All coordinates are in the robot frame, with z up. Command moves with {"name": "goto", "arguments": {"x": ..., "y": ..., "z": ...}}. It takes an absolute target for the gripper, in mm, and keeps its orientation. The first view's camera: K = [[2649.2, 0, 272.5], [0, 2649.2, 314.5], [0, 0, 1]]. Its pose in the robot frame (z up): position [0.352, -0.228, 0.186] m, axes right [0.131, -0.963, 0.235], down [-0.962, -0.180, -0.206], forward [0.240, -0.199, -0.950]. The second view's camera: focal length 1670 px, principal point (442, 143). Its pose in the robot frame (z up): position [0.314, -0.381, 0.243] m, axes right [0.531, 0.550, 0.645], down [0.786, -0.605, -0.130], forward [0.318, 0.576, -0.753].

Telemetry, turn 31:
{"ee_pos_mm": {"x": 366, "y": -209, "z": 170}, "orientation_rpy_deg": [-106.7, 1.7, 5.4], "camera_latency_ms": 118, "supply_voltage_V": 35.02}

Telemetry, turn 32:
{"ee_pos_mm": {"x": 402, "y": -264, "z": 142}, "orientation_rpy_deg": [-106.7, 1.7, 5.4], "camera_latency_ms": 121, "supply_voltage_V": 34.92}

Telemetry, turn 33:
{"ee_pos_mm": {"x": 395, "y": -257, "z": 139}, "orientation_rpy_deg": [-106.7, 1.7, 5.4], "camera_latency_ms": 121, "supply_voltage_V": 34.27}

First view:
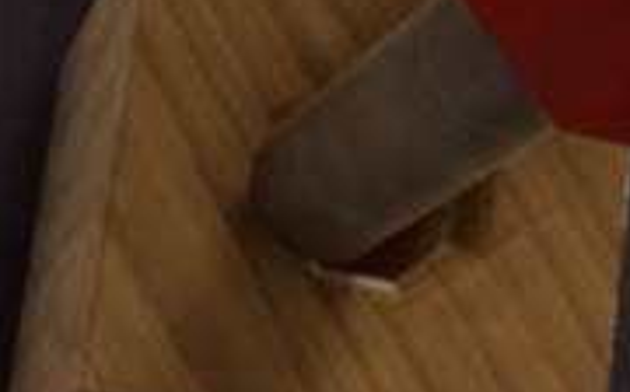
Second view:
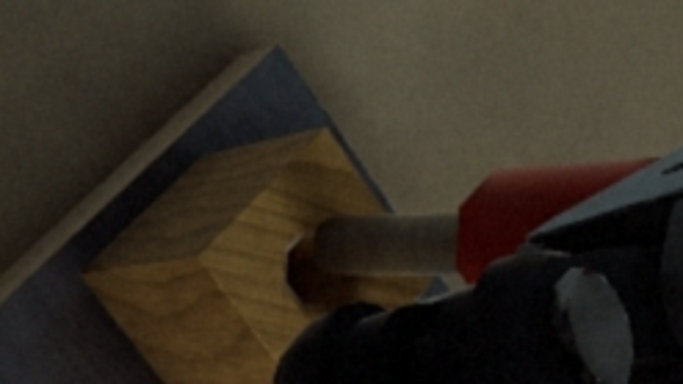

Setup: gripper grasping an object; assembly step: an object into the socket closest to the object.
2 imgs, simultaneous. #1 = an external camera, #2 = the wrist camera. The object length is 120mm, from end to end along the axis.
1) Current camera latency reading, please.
121 ms

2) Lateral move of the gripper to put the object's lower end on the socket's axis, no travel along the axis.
{"name": "goto", "arguments": {"x": 396, "y": -261, "z": 139}}

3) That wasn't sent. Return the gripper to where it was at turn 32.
{"name": "goto", "arguments": {"x": 402, "y": -264, "z": 142}}

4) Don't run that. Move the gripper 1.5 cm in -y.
{"name": "goto", "arguments": {"x": 395, "y": -272, "z": 139}}
